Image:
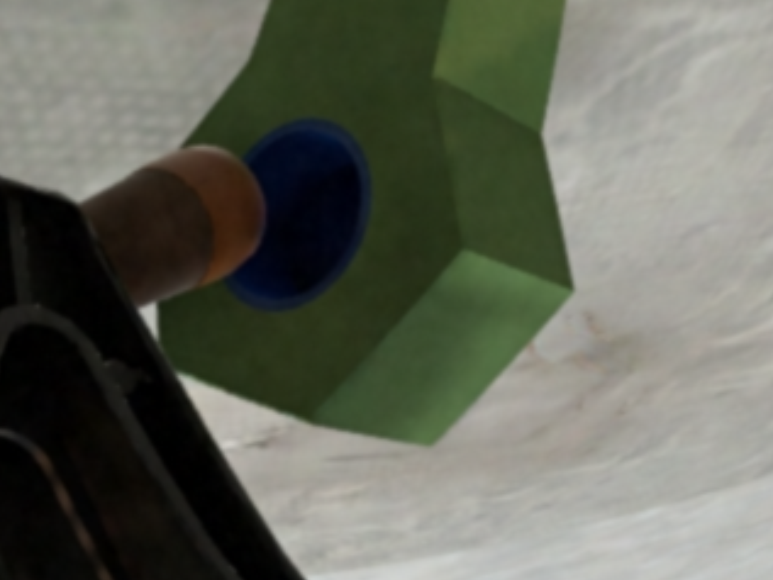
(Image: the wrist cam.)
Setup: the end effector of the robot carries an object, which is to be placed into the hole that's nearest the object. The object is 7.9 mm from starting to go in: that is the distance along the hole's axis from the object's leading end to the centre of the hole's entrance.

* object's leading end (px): [221, 202]
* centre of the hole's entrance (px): [289, 213]
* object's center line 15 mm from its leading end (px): [130, 245]
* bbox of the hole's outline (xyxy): [223, 129, 360, 299]
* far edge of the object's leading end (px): [172, 191]
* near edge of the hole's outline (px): [352, 236]
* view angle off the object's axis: 37.3°
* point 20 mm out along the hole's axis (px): [155, 161]
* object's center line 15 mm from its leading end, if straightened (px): [114, 160]
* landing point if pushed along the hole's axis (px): [270, 221]

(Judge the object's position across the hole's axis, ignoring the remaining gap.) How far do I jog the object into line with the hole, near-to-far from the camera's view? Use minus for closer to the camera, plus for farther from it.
-2 mm

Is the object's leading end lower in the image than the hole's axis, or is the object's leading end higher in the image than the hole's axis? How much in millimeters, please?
lower, 1 mm

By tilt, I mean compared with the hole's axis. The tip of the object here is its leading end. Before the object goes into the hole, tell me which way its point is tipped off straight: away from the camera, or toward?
Away

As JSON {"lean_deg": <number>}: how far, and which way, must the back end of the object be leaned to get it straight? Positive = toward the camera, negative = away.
{"lean_deg": -18.6}

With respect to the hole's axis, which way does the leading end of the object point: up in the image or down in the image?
up

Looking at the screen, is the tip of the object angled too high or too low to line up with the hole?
Too high
